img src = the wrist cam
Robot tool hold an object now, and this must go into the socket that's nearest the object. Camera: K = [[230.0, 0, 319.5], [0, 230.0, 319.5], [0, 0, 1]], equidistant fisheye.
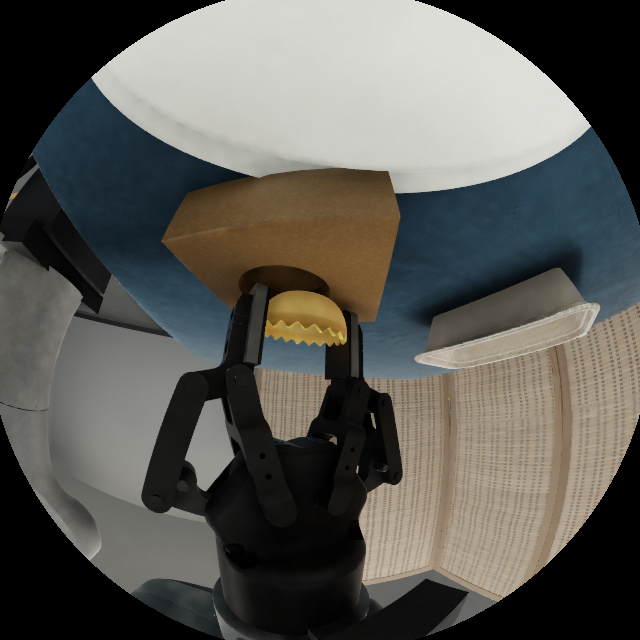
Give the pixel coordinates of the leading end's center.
(305, 298)
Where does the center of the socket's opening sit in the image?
(284, 291)
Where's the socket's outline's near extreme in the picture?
(284, 265)
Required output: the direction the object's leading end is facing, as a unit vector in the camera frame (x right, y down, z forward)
[0.11, -0.96, 0.26]
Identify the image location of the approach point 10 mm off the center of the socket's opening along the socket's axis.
(281, 308)
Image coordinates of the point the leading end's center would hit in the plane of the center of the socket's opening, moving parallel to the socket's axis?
(306, 295)
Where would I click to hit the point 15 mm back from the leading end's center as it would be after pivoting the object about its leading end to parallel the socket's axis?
(303, 325)
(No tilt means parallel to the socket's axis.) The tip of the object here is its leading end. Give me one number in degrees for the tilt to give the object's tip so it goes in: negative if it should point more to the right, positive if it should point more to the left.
+2.7°
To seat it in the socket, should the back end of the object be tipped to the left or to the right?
right
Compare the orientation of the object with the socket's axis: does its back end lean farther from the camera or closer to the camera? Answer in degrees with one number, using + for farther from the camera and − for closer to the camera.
6.7
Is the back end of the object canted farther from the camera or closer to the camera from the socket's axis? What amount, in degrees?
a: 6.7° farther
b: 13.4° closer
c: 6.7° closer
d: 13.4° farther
a
